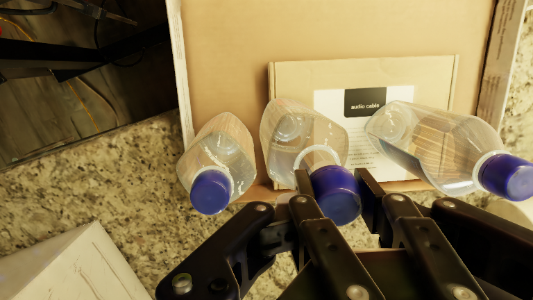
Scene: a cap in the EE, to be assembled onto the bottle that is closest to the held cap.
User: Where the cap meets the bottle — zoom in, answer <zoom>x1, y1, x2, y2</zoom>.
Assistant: <zoom>290, 120, 390, 220</zoom>
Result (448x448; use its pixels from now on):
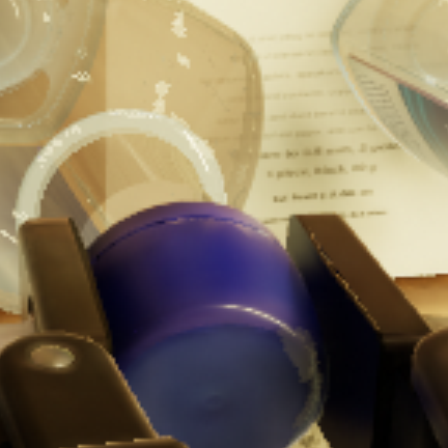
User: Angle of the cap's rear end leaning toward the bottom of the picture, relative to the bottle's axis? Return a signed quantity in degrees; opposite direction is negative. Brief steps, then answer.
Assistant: Leading end at [177, 287]
20 mm back along its center line: [211, 392]
If it were straight, that would be at [227, 355]
The difference has a component of 40.3 px toward the bottom of the picture
At about 7.62 px/mm, that's 40.3 / 7.62 = 5.3 mm
Its rear end leans asin(5.3 / 20) = 15° that way, so its leading end points toward the top of the picture
=> +15
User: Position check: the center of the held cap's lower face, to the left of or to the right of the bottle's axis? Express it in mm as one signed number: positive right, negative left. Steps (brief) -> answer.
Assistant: Leading end at [177, 287], bottle at [153, 257]
Gap along the axis ≈ 10.9 mm
Pushed straight on, it lands at [154, 256]
Its miss has a component of 0.6 px right
Scale that way ≈ 6.91 px/mm
Offset = 0.6 / 6.91 = 0.1 mm
=> +0.1
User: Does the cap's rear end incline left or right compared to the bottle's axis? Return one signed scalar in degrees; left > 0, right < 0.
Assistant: +4
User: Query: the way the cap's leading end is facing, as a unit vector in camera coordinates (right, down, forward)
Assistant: [-0.01, -0.53, 0.85]
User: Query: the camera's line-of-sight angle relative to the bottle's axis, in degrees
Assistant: 27°
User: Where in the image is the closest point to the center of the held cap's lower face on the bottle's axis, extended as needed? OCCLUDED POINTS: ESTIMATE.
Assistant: [176, 288]
